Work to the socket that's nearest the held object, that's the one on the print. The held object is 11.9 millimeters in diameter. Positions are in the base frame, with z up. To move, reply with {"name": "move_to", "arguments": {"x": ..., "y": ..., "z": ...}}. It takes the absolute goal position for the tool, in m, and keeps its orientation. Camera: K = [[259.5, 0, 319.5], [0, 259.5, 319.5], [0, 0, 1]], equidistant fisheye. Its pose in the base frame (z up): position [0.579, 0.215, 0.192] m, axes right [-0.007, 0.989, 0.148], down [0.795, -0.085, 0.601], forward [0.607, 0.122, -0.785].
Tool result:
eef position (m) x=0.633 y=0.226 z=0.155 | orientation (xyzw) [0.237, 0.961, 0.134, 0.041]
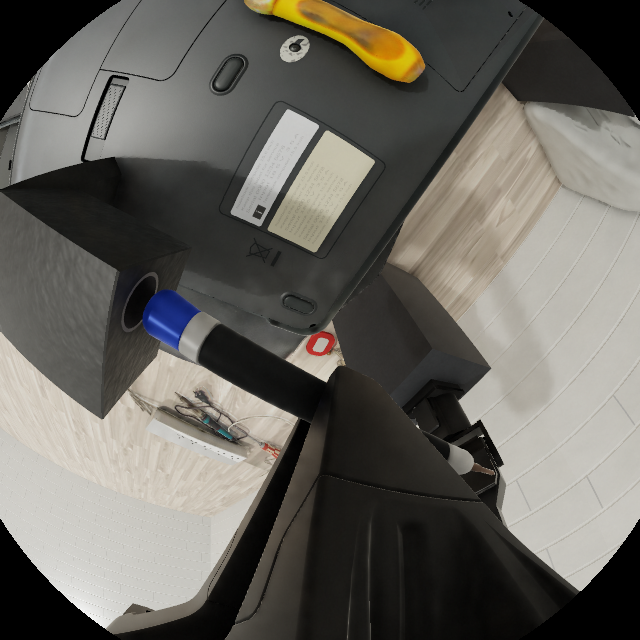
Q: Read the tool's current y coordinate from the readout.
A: 0.226
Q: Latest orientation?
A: [0.237, 0.961, 0.134, 0.041]
